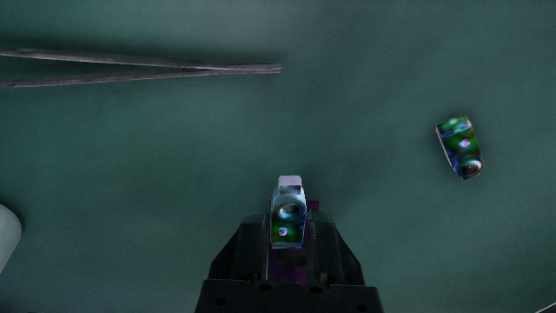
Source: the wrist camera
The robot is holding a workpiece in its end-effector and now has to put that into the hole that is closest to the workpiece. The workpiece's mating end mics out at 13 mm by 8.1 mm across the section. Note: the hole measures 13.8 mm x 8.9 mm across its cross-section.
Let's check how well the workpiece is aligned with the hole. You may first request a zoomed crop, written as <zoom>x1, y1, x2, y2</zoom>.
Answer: <zoom>220, 140, 360, 280</zoom>
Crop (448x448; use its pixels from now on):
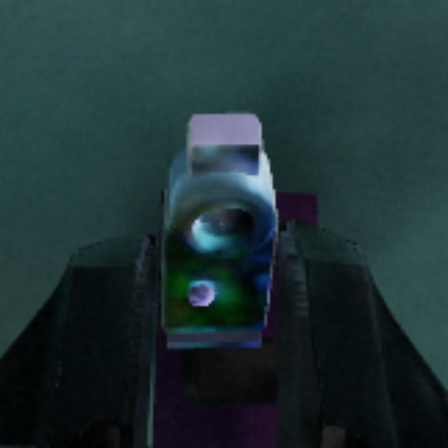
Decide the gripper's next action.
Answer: Roll the workpiece 3° clockwise, as seen from its rear end. Shift the workpiece 4.6 mm to the right. Then guide it straight in.
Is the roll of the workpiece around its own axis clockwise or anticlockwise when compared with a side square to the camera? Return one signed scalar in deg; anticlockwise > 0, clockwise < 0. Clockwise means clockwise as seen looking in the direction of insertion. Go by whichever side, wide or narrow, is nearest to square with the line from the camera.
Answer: 7
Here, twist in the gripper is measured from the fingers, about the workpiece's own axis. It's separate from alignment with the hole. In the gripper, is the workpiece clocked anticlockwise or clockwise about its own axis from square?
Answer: Anticlockwise
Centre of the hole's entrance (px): (245, 370)
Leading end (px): (212, 323)
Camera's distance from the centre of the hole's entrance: 18.1 cm
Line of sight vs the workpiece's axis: 38°
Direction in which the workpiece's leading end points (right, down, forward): [-0.04, 0.76, 0.65]
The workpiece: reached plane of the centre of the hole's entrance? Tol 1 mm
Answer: No
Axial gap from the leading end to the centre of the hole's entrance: 9.5 mm
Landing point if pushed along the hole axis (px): (210, 369)
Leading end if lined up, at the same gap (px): (249, 323)
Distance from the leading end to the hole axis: 4.6 mm
